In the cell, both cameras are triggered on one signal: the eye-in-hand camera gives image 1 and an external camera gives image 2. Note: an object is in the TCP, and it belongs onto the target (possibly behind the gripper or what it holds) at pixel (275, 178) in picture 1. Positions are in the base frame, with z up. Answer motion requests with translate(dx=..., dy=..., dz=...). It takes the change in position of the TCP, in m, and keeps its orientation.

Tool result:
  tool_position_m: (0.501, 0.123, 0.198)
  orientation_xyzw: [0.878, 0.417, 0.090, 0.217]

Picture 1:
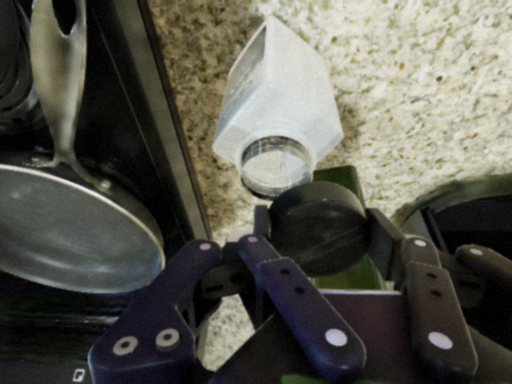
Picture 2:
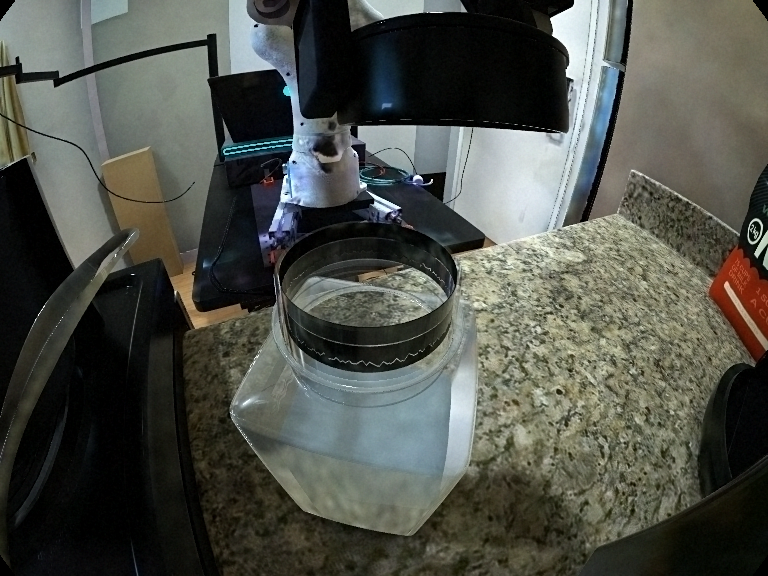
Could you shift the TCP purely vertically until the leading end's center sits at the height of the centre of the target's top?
translate(dx=0.000, dy=0.000, dz=-0.035)
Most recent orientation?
[0.878, 0.417, 0.090, 0.217]
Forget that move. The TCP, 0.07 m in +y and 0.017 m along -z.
translate(dx=0.000, dy=0.070, dz=-0.017)
